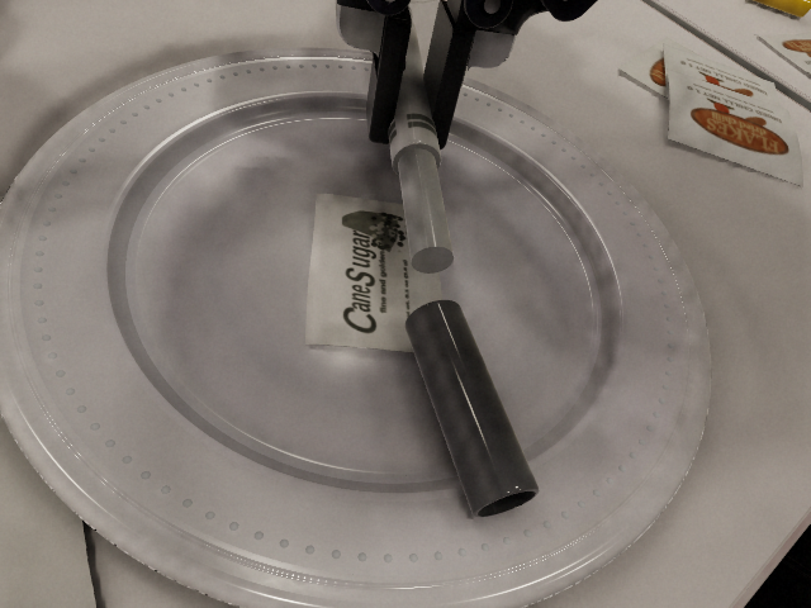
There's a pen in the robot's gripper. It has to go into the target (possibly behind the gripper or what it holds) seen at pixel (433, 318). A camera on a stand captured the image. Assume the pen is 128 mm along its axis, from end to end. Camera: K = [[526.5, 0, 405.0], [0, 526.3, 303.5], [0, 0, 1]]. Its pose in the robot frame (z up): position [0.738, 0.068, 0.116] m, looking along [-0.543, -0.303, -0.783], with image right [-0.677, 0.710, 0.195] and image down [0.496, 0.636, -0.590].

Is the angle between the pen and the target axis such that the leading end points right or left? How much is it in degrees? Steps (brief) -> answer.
Leading end at [432, 260]
50 mm back along its center line: [412, 131]
If it were straight, that would be at [381, 141]
The difference has a component of 32.0 px right
At about 3.3 px/mm, that's 32.0 / 3.3 = 9.7 mm
Its tail end leans asin(9.7 / 50) = 11° that way, so its leading end points left
Answer: Left, 11 degrees
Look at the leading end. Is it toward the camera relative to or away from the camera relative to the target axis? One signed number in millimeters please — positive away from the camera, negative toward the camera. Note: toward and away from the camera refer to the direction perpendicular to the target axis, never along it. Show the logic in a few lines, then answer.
Leading end at [432, 260], target at [433, 318]
Gap along the axis ≈ 13.5 mm
Pushed straight in, it lands at [450, 301]
Its miss has a component of 8.8 px toward the camera
Scale that way ≈ 2.24 px/mm
Offset = 8.8 / 2.24 = 3.9 mm
Answer: -3.9
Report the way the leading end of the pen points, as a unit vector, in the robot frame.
[0.65, 0.76, -0.04]
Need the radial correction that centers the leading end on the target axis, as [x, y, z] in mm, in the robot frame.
[2.7, -1.3, -5.9]
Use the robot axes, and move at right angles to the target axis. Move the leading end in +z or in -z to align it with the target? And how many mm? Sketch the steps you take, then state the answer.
Move right ≈ -5.3 mm, along [-0.78, 0.43, 0.45]
Move away from the camera ≈ 3.9 mm, along [-0.37, 0.26, -0.89]
z: -5.3 × 0.45 + 3.9 × -0.89 = -5.9 mm
Answer: -z, 5.9 mm
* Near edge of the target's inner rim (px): [426, 303]
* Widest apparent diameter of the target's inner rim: 57 px
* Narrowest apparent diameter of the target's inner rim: 30 px
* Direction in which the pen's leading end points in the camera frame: [0.10, 0.83, -0.55]
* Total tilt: 11 degrees
